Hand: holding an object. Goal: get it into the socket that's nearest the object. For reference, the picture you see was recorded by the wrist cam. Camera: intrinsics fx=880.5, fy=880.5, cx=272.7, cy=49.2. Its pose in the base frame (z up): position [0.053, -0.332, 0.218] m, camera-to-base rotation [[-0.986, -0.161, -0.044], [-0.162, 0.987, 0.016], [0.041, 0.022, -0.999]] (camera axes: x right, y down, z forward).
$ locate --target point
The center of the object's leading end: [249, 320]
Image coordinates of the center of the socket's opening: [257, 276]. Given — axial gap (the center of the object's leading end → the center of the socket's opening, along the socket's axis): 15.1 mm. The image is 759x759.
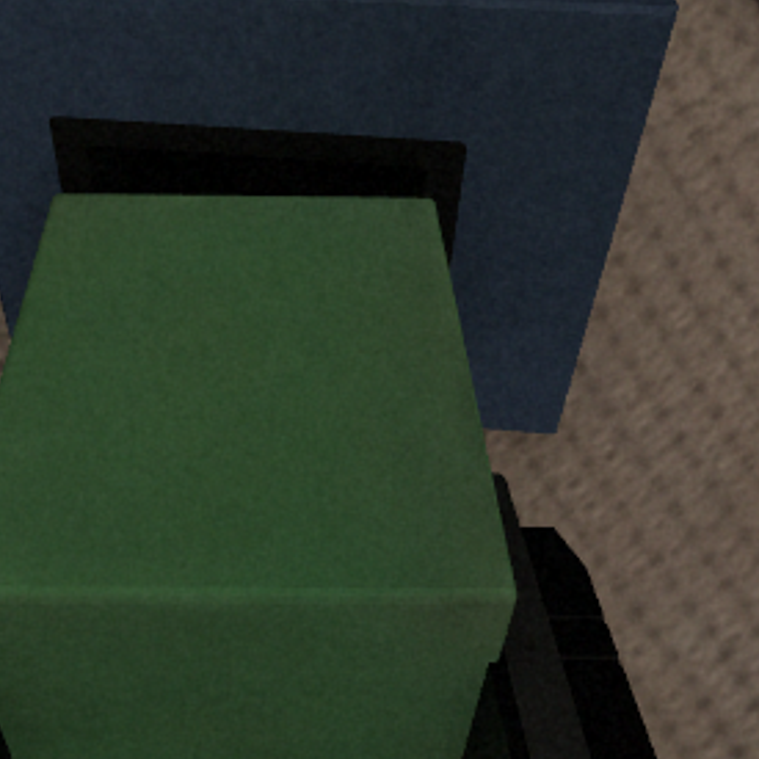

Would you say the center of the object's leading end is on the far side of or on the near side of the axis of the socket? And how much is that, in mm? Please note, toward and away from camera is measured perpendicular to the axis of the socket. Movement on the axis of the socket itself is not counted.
7.2 mm to the near side
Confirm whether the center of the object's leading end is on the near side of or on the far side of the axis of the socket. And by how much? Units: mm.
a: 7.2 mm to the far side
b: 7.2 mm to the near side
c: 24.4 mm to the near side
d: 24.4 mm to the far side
b
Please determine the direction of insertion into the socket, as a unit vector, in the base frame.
[-0.04, -0.54, -0.84]
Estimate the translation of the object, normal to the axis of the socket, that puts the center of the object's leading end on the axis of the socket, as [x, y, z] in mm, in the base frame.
[-0.6, 6.0, -3.8]
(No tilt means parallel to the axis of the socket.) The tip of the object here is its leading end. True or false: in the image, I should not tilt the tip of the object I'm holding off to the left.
True
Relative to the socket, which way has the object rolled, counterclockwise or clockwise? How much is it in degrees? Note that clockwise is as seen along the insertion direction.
0°
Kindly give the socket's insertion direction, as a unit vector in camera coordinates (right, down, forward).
[0.09, -0.54, 0.83]
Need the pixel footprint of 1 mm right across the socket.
6.1
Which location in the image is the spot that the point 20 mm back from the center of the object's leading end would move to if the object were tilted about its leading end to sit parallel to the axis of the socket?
[230, 446]
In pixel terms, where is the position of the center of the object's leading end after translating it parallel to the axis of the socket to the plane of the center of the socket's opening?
[260, 245]
